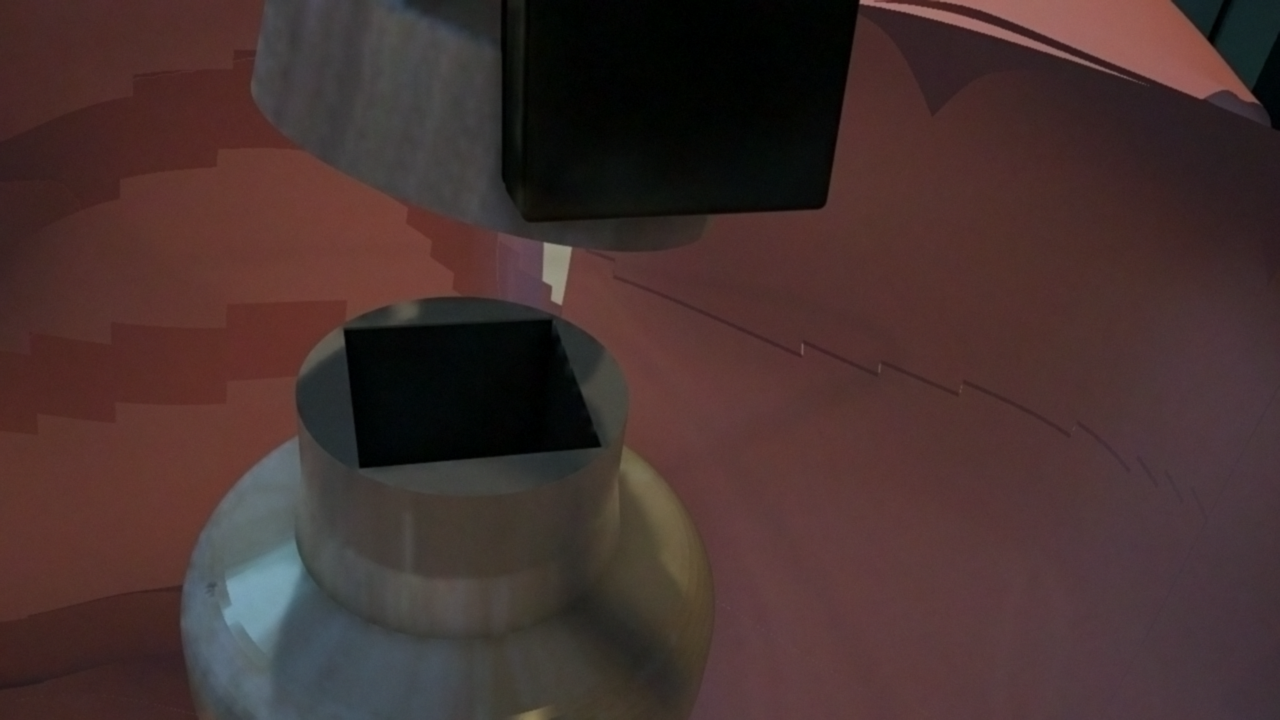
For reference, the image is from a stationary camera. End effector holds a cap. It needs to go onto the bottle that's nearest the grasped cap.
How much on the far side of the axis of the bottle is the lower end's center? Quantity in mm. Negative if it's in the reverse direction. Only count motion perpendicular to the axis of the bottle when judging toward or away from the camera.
2.7
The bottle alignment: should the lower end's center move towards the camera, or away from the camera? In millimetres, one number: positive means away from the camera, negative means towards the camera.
-2.7
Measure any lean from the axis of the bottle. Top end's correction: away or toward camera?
toward
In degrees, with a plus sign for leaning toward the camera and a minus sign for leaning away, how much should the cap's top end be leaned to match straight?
+6°
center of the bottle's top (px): (466, 382)
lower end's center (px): (495, 141)
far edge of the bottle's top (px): (471, 295)
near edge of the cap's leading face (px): (499, 232)
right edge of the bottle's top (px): (630, 389)
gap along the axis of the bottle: 23.1 mm
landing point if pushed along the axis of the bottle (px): (484, 367)
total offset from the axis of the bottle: 3.1 mm
